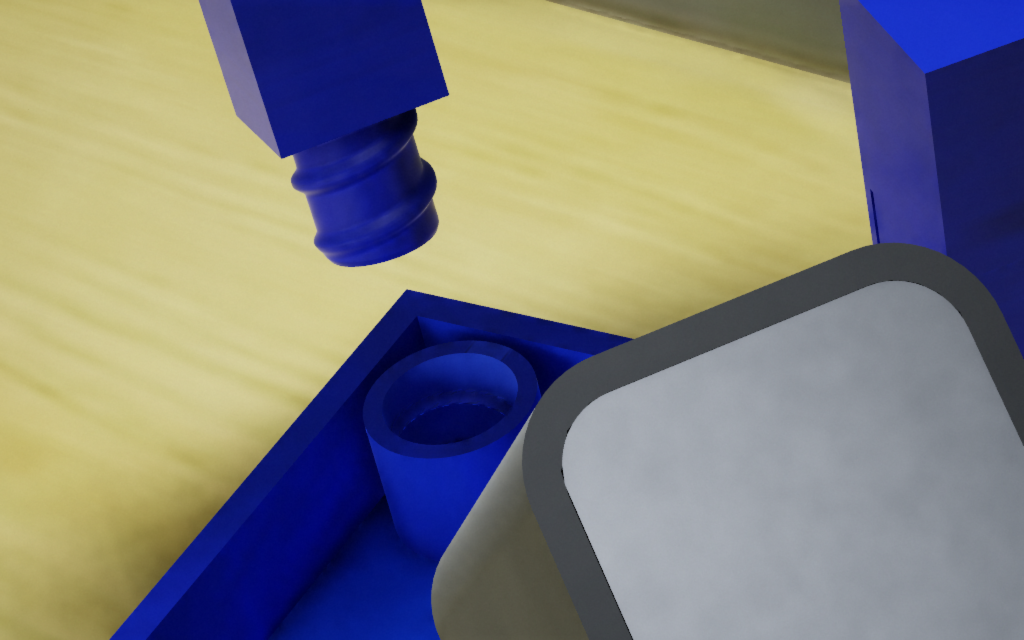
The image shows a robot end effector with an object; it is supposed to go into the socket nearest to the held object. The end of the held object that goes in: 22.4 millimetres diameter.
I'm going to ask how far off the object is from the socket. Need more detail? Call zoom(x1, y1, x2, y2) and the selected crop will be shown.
zoom(190, 0, 820, 630)
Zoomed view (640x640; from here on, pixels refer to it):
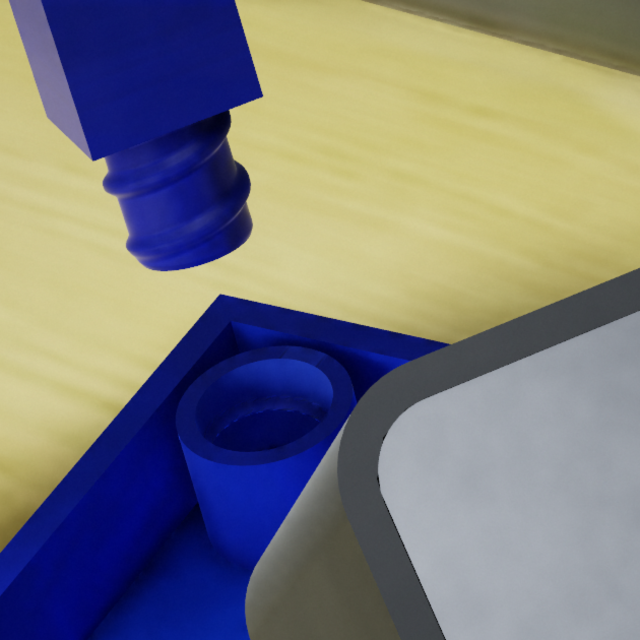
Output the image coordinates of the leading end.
(195, 244)
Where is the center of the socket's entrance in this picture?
(263, 404)
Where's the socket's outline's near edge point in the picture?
(276, 448)
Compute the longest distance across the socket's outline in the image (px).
141 px
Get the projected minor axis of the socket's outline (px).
89 px
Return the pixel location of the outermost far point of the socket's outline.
(251, 362)
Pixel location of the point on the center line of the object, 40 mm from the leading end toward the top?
(125, 22)
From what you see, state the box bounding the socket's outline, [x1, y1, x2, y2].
[195, 358, 333, 452]
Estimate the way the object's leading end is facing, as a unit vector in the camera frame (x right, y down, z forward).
[0.26, 0.88, 0.39]
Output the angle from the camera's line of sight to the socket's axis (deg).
51.0 deg
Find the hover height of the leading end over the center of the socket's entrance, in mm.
39.1 mm
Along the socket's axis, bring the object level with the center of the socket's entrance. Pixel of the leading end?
(244, 421)
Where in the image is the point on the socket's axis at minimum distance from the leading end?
(215, 228)
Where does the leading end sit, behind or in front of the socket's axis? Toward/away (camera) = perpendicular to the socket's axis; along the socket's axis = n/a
In front
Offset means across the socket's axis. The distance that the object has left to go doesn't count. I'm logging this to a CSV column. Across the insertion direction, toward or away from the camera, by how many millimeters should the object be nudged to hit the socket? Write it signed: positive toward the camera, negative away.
-2.9
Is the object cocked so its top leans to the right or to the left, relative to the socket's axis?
Left
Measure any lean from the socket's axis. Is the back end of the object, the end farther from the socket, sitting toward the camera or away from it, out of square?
Away from it
